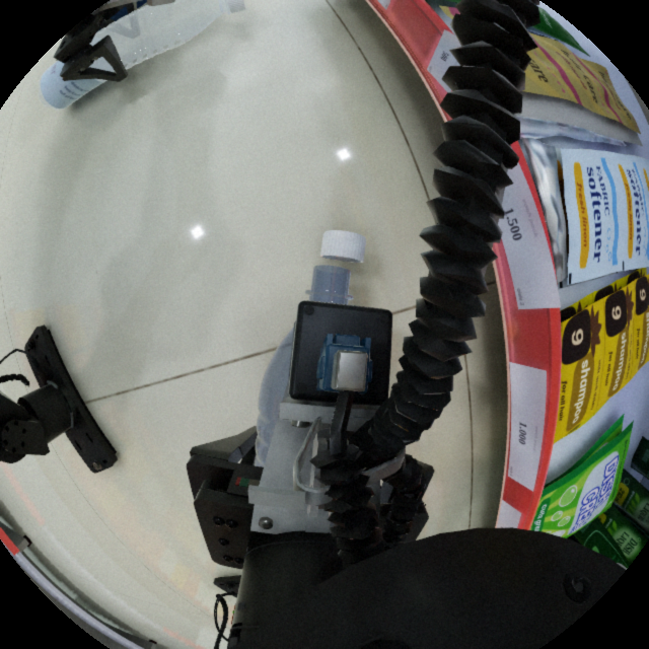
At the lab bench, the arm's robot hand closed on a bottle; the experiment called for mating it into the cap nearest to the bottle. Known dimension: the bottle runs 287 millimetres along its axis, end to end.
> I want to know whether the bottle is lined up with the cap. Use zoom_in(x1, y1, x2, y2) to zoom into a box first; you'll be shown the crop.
zoom_in(280, 200, 390, 310)
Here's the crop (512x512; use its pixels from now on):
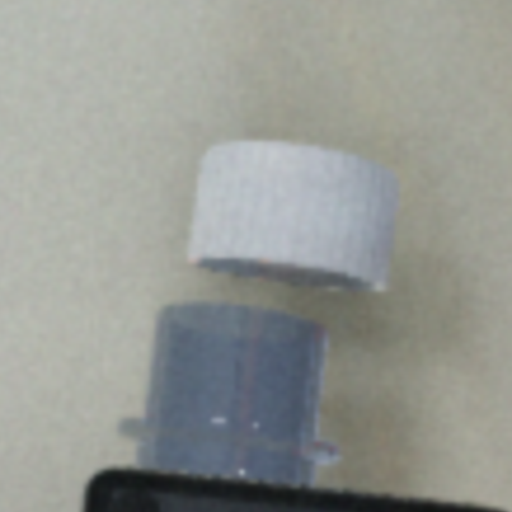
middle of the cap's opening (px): (287, 273)
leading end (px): (242, 323)
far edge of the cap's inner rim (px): (284, 282)
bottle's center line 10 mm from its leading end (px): (234, 391)
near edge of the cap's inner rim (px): (289, 264)
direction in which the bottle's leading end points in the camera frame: [0.12, -0.99, 0.00]
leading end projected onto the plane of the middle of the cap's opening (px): (250, 264)
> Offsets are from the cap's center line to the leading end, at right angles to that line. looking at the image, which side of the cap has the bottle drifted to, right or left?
left
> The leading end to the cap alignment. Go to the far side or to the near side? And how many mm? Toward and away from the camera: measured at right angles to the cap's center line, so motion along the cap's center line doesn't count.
Can't tell exactly from this view: probably between 10 mm to the near side and 18 mm to the far side. I'd look again from closer, or from another side.
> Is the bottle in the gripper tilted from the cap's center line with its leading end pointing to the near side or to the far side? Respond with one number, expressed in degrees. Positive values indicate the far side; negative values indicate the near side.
+8.6
